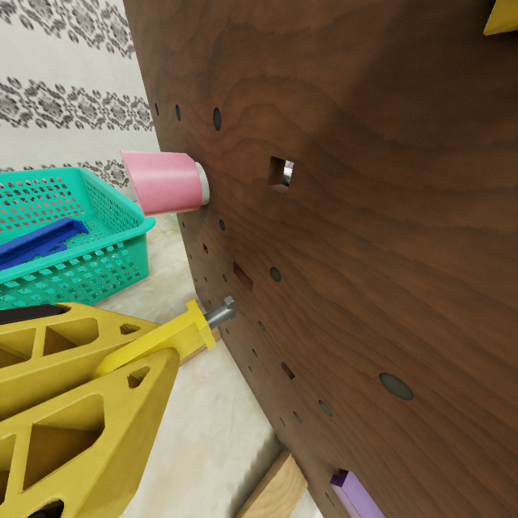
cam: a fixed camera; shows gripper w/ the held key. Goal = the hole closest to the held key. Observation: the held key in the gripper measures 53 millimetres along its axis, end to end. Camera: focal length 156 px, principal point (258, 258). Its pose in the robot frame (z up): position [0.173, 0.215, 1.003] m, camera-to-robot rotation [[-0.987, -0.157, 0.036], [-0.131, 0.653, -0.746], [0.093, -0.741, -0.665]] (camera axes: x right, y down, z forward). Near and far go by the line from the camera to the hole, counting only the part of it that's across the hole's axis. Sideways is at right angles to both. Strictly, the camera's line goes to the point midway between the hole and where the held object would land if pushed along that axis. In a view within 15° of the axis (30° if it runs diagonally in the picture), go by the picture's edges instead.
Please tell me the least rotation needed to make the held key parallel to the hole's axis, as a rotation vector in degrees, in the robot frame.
[3, -3, 0]
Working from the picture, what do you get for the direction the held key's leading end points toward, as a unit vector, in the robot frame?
[-0.70, -0.72, 0.05]
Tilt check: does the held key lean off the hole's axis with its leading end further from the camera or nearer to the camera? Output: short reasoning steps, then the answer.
If it were straight, the held key would be seen about 74° from end-on
It's seen about 77° from end-on
Its rear end leans 77 - 74 = 3° further from the camera, so its leading end points nearer to the camera
Answer: Nearer
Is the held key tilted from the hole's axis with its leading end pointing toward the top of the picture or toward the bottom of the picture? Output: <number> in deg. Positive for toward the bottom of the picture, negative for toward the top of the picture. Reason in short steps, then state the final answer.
Leading end at (233, 306)
30 mm back along its center line: (171, 344)
If it were straight, that would be at (170, 342)
The difference has a component of 2.9 px toward the bottom of the picture
At about 2.47 px/mm, that's 2.9 / 2.47 = 1.2 mm
Its rear end leans asin(1.2 / 30) = 2° that way, so its leading end points toward the top of the picture
Answer: -2
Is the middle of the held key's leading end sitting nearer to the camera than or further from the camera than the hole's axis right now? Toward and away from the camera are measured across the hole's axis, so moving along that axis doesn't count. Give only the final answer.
Further
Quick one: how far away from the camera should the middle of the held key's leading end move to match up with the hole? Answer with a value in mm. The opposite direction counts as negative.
-5.8
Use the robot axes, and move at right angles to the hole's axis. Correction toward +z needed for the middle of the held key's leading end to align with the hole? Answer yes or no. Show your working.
Move toward the bottom of the picture ≈ -11.1 mm, along [-0.60, 0.60, -0.53]
Move further from the camera ≈ -5.8 mm, along [0.39, -0.36, -0.85]
z: -11.1 × -0.53 + -5.8 × -0.85 = 10.8 mm
Answer: Yes
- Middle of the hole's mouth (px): (242, 276)
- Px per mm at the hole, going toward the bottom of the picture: 1.9
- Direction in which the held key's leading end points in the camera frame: [0.79, -0.39, 0.48]
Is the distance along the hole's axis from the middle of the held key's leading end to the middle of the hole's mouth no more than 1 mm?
No
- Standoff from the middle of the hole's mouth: 9.3 mm
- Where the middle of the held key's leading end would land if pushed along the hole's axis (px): (248, 297)
